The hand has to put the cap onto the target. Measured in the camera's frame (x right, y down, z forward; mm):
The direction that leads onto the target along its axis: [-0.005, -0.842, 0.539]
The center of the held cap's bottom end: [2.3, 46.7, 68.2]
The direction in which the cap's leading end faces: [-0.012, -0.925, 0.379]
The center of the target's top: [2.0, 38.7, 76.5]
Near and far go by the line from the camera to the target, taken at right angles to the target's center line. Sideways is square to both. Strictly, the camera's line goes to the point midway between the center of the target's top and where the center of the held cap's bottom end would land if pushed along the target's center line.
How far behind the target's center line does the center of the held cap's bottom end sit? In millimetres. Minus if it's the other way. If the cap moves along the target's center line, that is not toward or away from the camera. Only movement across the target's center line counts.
-2.7

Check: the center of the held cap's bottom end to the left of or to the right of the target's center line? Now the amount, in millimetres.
0.3 mm right

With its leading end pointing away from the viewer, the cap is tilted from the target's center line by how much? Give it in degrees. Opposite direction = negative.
-10
